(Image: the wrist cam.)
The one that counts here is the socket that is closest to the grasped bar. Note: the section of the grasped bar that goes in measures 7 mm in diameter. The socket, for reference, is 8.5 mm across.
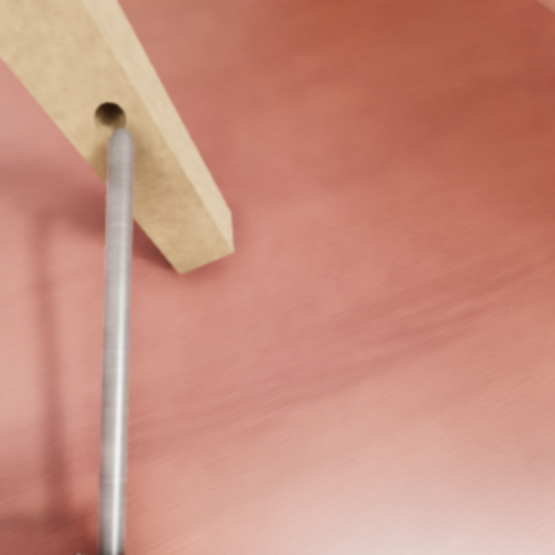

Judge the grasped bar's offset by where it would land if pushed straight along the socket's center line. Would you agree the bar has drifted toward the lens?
No
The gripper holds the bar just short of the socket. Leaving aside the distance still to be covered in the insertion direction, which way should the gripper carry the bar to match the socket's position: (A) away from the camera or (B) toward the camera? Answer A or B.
B
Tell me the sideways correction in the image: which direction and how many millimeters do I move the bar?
Left, 3 mm
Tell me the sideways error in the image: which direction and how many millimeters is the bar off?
Right, 3 mm
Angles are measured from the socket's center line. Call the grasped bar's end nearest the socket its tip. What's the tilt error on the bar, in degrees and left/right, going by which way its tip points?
3° left
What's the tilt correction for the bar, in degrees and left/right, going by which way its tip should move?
3° right
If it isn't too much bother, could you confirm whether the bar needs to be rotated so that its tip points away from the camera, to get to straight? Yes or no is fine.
Yes
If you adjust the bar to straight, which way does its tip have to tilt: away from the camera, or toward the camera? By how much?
Away from the camera, 16 degrees
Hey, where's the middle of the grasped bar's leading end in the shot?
x=121, y=134
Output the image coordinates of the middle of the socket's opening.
x=110, y=120
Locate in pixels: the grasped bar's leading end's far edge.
x=120, y=143
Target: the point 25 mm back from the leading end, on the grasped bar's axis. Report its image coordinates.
x=119, y=226
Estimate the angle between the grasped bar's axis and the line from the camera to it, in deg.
50
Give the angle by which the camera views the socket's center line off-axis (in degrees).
33
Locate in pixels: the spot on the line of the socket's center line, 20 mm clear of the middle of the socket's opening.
x=105, y=175
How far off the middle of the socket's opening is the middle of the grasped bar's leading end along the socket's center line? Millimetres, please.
3 mm
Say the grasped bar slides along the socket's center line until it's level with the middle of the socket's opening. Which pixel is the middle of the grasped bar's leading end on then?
x=122, y=127
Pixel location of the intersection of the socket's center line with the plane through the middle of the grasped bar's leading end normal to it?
x=109, y=127
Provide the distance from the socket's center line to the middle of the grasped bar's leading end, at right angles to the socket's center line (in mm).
4
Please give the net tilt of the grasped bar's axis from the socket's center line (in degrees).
16
